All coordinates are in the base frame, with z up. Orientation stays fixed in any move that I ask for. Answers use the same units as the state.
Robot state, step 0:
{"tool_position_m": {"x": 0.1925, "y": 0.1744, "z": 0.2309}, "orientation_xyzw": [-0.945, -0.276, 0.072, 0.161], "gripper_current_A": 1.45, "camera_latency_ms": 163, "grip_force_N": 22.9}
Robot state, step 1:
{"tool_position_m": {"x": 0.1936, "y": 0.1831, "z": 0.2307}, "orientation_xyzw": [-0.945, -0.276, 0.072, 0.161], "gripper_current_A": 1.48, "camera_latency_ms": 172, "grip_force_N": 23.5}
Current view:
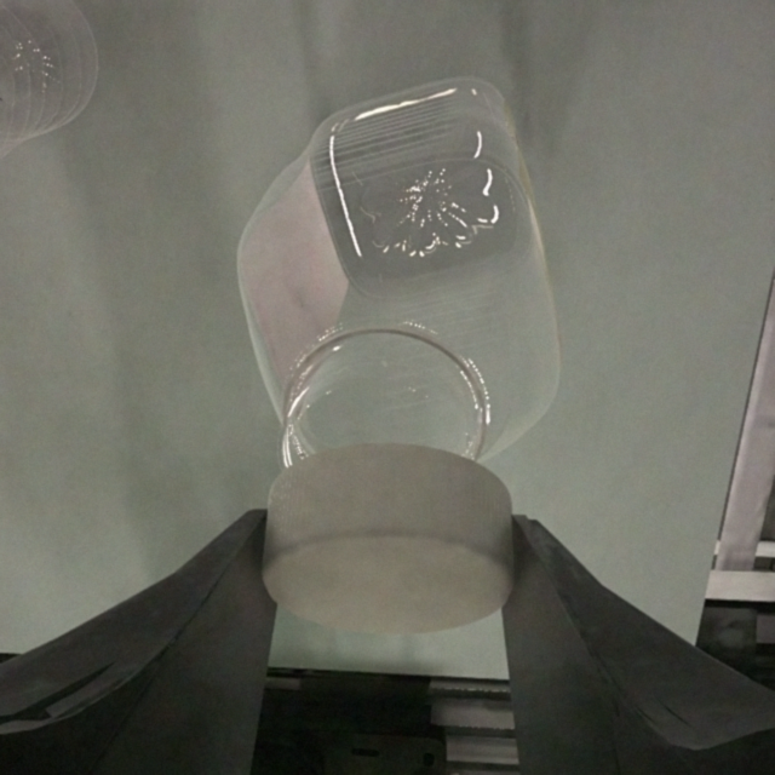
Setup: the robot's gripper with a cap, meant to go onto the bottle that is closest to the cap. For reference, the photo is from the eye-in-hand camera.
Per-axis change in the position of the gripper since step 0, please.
{"x": 0.0011, "y": 0.0087, "z": -0.0002}
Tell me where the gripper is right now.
{"x": 0.1936, "y": 0.1831, "z": 0.2307}
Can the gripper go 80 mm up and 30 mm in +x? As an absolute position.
{"x": 0.2236, "y": 0.1831, "z": 0.3107}
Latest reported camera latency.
172 ms
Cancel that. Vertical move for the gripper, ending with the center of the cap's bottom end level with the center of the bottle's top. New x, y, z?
{"x": 0.1936, "y": 0.1831, "z": 0.2170}
